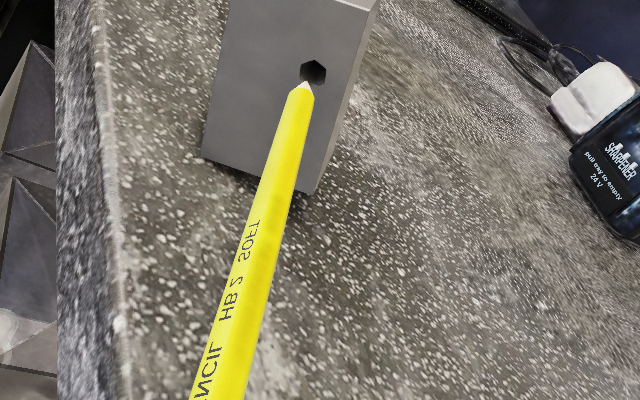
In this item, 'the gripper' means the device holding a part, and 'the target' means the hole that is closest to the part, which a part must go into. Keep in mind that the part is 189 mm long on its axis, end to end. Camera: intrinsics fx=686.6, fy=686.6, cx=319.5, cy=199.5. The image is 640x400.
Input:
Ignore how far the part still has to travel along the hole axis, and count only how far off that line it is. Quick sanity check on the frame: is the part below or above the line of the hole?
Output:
Above

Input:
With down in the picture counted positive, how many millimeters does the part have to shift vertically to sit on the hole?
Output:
2 mm

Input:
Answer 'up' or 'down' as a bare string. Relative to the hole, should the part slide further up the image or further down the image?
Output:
down

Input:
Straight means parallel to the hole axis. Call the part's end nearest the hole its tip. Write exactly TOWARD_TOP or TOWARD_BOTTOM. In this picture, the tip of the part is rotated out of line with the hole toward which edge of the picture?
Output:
TOWARD_TOP

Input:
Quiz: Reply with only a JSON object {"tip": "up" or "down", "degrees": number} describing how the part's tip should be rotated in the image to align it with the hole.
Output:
{"tip": "down", "degrees": 2}

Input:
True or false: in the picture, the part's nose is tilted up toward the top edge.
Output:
True

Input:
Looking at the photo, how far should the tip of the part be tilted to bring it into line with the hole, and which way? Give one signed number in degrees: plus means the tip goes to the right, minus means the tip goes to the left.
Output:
7°

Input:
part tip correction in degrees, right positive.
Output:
7

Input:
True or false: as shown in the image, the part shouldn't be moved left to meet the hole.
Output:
False

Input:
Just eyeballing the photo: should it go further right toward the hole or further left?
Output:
It should go further left.
